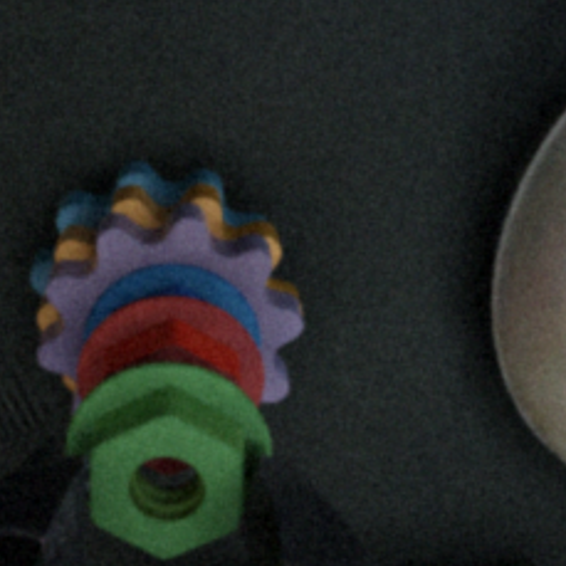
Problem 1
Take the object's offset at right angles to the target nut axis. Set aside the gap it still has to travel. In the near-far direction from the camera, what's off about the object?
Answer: It's too far from the camera.
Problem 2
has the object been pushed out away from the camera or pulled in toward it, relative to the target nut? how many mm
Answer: pushed out away from the camera, 2 mm
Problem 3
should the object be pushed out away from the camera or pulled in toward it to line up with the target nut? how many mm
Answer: pulled in toward the camera, 2 mm
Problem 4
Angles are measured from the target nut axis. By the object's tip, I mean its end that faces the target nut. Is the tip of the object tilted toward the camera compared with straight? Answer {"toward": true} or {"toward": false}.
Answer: {"toward": false}
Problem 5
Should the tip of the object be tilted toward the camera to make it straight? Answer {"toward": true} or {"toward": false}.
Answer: {"toward": true}
